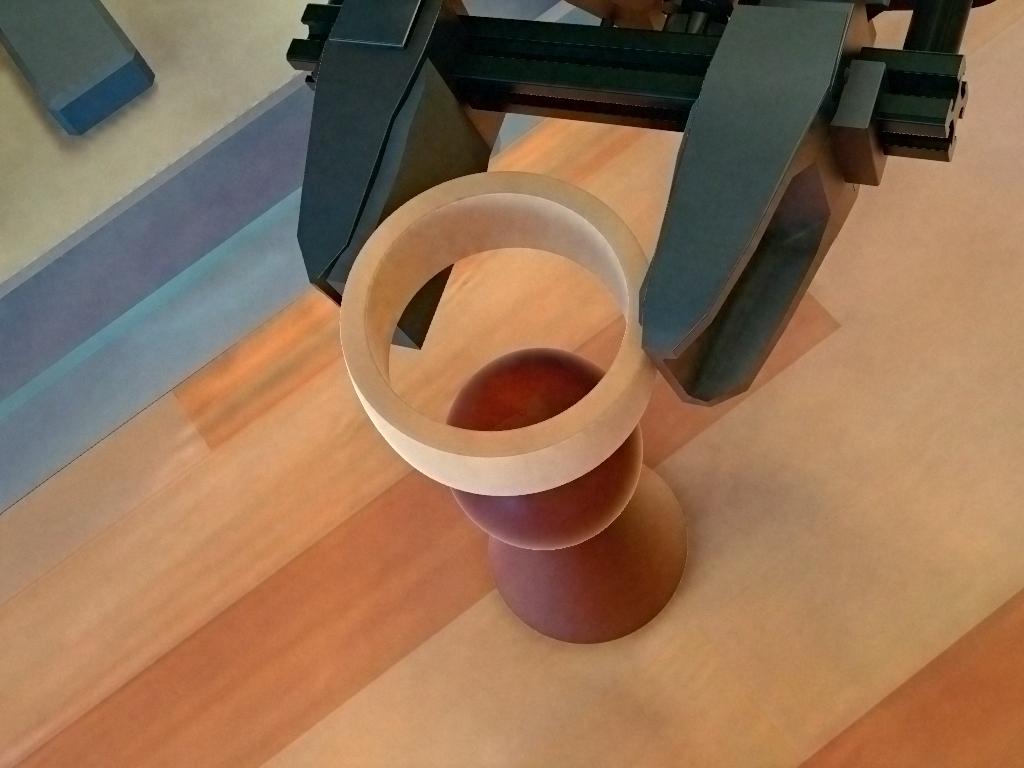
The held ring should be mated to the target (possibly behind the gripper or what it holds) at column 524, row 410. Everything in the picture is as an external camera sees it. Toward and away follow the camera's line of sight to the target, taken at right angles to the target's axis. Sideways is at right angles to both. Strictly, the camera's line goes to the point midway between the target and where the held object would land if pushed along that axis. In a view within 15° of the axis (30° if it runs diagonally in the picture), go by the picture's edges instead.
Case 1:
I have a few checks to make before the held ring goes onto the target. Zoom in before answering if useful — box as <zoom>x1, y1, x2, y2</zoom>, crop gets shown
<zoom>270, 70, 780, 580</zoom>
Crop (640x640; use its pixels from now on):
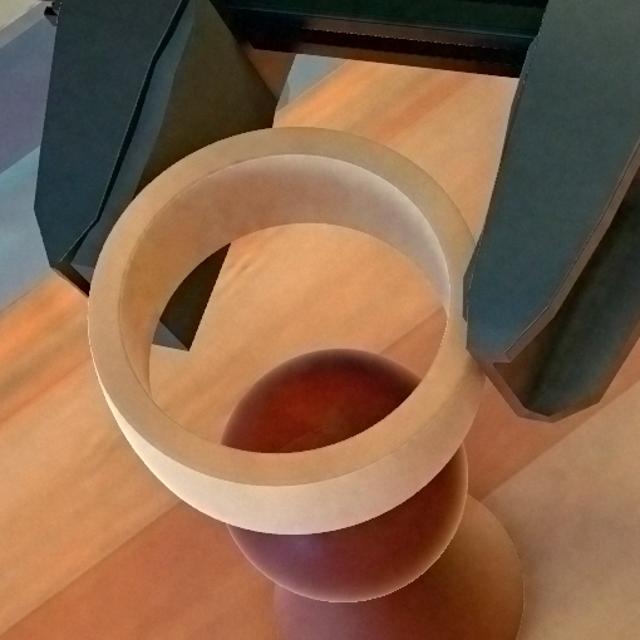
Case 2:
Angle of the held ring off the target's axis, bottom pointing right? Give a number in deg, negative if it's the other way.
-4
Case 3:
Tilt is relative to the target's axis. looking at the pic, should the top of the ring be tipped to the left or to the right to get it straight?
left
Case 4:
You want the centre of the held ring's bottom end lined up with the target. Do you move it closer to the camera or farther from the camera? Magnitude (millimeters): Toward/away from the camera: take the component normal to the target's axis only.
closer, 4.1 mm
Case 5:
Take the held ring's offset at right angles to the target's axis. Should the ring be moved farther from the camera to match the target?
No
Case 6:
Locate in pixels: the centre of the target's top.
(319, 427)
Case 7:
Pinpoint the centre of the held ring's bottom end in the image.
(300, 358)
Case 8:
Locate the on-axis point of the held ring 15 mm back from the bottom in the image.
(284, 299)
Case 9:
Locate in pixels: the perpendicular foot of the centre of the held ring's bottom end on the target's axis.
(304, 394)
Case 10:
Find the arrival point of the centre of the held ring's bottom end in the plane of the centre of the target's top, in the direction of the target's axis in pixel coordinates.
(315, 393)
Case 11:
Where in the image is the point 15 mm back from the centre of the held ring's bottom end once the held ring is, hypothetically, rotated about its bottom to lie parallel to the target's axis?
(274, 301)
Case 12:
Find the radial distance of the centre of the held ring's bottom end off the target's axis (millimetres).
4.3 mm
